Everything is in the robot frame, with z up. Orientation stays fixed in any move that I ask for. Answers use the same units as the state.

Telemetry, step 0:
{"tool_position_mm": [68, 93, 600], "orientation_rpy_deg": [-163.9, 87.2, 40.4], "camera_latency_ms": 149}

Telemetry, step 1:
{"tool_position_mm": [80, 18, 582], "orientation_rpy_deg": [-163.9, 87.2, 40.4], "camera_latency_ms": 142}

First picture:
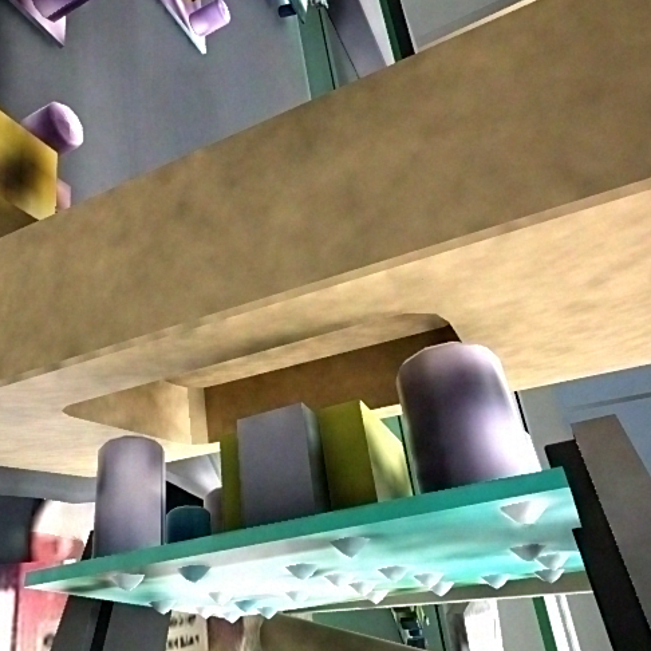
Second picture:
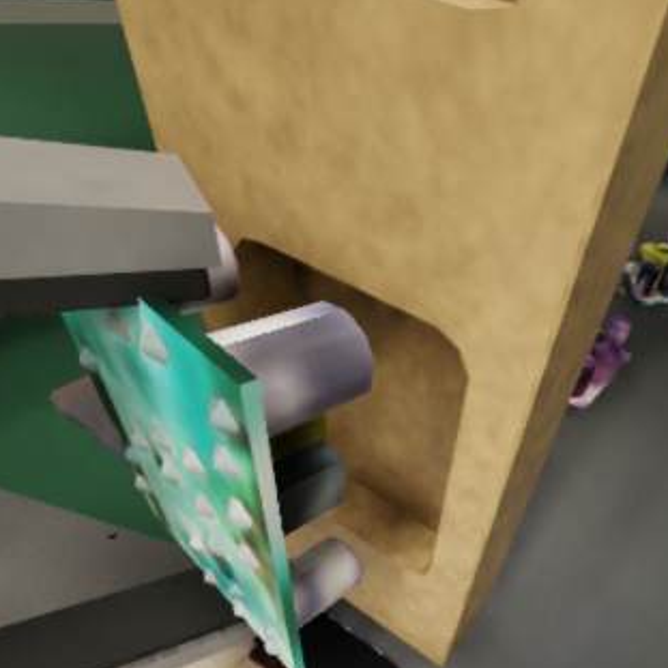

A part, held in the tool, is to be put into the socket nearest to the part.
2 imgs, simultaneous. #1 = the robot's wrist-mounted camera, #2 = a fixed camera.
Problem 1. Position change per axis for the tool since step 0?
[12, -75, -18]
